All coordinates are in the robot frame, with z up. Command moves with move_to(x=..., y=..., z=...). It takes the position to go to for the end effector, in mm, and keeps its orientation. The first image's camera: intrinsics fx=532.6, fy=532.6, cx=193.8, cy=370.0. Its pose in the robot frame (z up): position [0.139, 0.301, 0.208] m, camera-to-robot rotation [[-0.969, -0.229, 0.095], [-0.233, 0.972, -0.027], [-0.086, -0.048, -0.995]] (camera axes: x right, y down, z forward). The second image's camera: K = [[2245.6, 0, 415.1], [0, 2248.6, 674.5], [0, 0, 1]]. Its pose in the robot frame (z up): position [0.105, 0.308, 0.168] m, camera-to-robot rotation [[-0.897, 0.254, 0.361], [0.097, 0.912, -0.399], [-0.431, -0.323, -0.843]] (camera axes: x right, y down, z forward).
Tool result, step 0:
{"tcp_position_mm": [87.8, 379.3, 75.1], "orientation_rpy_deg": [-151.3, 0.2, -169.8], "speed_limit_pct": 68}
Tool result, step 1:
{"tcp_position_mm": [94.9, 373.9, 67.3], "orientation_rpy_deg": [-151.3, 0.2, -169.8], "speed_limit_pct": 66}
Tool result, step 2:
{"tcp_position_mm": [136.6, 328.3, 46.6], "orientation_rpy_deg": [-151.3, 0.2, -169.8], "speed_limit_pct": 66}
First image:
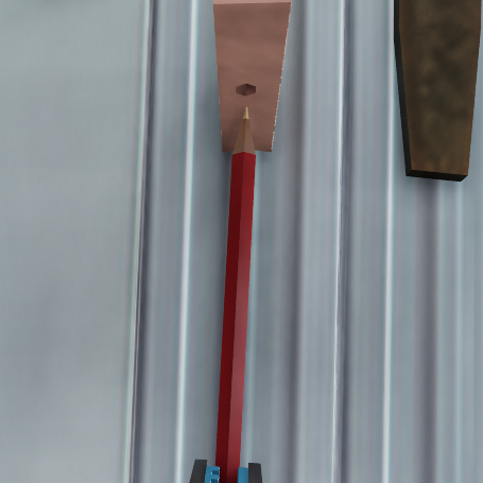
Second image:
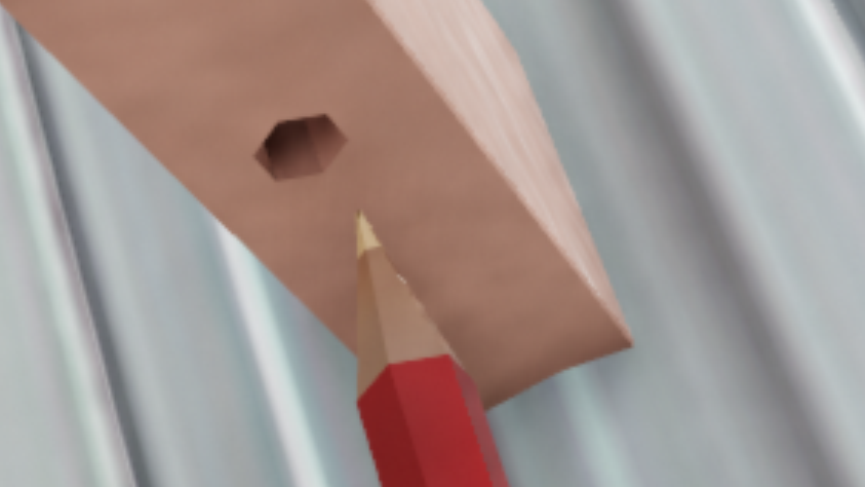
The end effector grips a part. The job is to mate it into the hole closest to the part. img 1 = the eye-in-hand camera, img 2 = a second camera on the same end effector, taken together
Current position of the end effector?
[136.6, 328.3, 46.6]
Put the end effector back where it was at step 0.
move_to(x=87.8, y=379.3, z=75.1)
